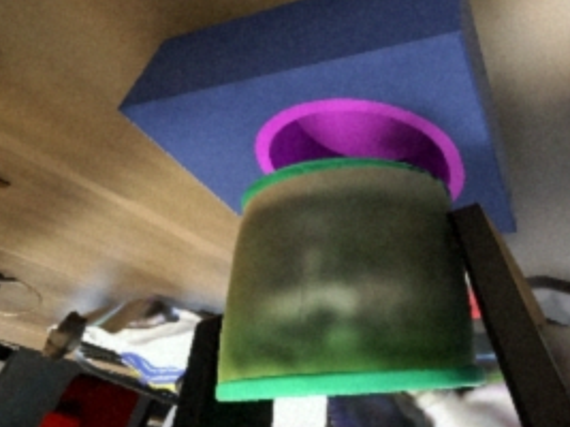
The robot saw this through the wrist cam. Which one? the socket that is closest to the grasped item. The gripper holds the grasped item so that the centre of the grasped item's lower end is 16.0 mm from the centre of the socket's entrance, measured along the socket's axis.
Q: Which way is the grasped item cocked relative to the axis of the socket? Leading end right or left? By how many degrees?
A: Left, 10°
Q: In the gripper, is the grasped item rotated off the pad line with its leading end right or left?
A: Right
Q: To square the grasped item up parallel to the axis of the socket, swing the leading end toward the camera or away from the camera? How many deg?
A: Away, 5°
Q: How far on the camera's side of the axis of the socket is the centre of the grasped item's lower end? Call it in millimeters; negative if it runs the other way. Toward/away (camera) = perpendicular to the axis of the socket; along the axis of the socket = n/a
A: 9.1
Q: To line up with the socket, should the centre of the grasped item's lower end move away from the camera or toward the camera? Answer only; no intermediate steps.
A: Away
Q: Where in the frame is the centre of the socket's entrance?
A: (359, 172)
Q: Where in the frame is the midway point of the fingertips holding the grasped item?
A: (350, 272)
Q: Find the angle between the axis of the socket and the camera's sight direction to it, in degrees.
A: 57°
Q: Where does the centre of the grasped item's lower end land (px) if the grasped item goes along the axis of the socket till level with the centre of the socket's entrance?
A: (357, 153)
